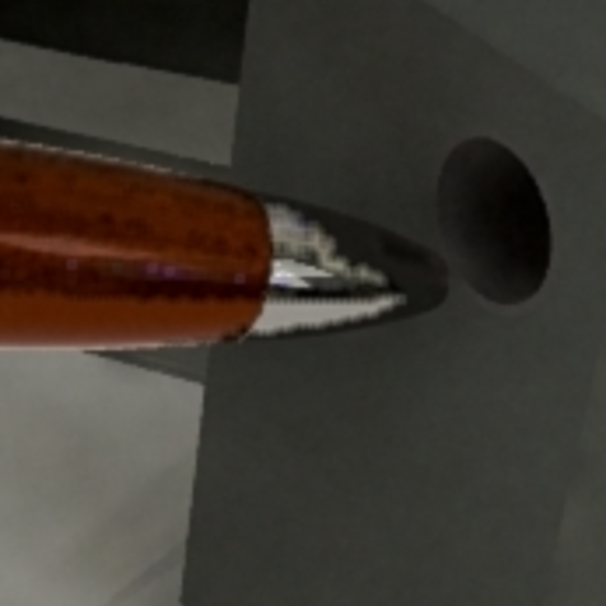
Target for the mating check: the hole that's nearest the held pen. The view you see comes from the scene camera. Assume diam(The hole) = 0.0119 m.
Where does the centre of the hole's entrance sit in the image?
(492, 221)
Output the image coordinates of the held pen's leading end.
(439, 282)
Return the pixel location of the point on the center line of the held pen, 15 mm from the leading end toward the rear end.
(240, 265)
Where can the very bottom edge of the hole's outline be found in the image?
(519, 304)
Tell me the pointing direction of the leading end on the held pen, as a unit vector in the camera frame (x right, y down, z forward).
[0.87, 0.09, 0.49]
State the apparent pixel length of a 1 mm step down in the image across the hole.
14.7
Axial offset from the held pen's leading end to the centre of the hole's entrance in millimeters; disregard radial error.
3.3 mm
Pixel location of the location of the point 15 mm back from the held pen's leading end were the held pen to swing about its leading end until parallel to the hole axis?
(262, 340)
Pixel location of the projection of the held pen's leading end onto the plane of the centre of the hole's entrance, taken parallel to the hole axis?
(475, 270)
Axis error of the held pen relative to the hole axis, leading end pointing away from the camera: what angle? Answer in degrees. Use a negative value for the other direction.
-5
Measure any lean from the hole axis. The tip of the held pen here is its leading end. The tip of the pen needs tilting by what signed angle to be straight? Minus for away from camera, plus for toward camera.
-5°
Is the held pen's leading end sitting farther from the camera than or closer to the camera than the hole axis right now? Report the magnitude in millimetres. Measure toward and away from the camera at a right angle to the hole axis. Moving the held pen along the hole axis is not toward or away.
3.5 mm farther
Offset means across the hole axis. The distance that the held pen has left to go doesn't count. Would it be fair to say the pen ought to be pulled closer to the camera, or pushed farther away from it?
pulled
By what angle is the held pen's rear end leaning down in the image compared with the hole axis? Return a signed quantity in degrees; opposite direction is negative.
-20
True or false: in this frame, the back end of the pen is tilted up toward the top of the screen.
True
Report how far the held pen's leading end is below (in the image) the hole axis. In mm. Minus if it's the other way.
2.8
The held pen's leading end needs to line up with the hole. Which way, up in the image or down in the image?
up
